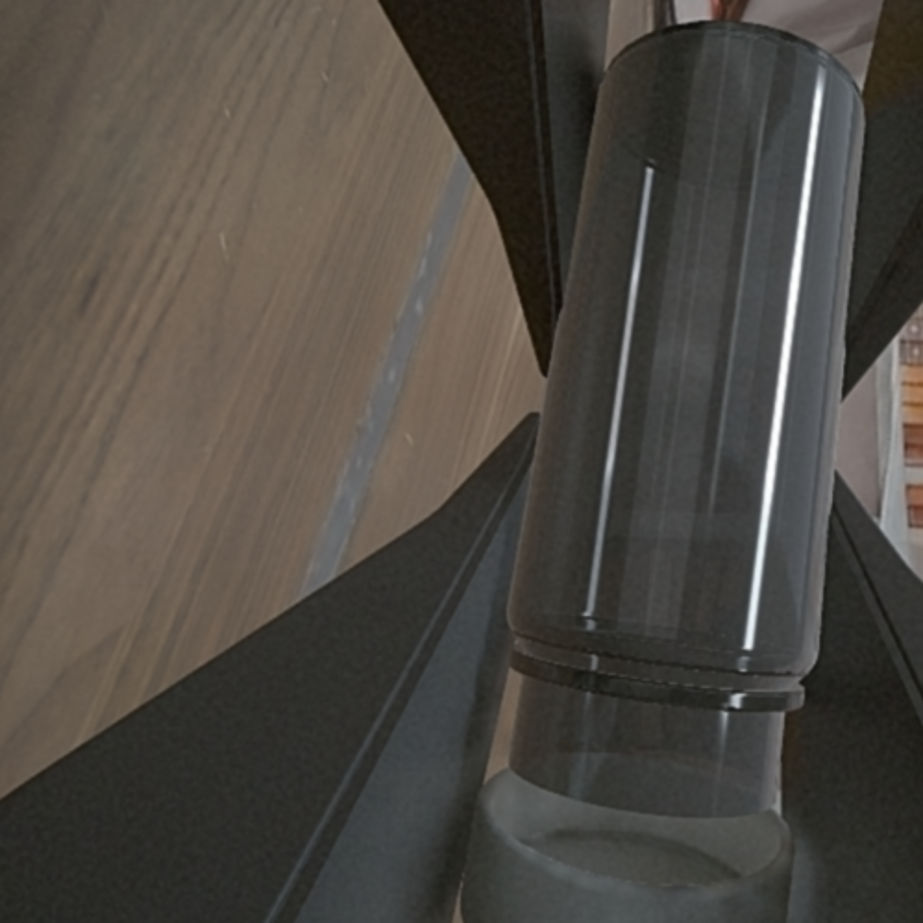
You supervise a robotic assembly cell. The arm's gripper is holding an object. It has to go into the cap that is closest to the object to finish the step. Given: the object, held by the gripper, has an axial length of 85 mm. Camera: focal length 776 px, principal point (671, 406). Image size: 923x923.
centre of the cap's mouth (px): (637, 807)
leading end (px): (642, 774)
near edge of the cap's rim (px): (626, 878)
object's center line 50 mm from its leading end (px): (698, 353)
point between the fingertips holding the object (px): (679, 470)
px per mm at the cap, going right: 8.9
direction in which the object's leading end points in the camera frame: [-0.13, 0.97, -0.22]
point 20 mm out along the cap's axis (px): (662, 627)
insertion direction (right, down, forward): [-0.14, 0.98, -0.11]
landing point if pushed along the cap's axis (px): (637, 808)
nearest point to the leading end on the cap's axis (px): (641, 774)
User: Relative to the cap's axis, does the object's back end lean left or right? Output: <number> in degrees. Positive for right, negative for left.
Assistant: -1
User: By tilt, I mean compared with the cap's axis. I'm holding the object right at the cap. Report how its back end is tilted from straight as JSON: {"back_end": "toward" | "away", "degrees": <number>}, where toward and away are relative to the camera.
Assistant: {"back_end": "away", "degrees": 7}
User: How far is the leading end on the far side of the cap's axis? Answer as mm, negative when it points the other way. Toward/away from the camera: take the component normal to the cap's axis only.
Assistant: -0.1
